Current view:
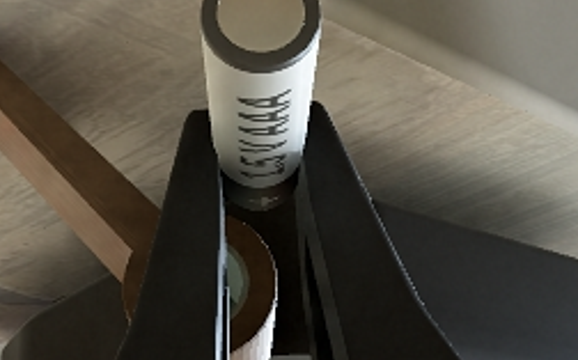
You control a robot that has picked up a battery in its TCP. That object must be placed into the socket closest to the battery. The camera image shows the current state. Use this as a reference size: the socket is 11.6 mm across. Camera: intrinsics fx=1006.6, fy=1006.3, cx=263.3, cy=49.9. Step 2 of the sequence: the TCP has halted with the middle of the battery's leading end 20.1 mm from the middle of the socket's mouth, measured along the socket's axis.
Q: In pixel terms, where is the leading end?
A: (258, 174)

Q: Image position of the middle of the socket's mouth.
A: (199, 282)

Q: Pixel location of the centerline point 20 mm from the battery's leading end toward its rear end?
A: (259, 115)

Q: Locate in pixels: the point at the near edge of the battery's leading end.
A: (259, 213)

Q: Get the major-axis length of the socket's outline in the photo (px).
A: 85 px

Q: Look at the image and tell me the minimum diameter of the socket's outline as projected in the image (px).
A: 82 px

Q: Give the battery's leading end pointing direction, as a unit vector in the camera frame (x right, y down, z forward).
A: [-0.01, 0.42, 0.91]

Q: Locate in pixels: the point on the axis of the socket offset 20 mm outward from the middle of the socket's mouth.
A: (194, 230)

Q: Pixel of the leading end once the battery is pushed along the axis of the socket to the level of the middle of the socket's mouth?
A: (255, 231)

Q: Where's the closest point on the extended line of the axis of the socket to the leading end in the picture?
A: (194, 230)

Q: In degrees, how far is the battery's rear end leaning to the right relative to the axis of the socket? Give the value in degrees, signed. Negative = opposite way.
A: -1.0

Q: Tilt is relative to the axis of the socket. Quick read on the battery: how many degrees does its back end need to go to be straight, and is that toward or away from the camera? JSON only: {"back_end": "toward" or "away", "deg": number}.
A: {"back_end": "away", "deg": 5.6}

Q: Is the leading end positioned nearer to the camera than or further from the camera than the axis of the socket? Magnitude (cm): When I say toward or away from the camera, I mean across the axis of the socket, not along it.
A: further, 0.70 cm

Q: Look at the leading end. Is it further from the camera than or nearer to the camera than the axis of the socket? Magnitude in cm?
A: further, 0.70 cm

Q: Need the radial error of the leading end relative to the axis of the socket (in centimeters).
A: 1.06 cm
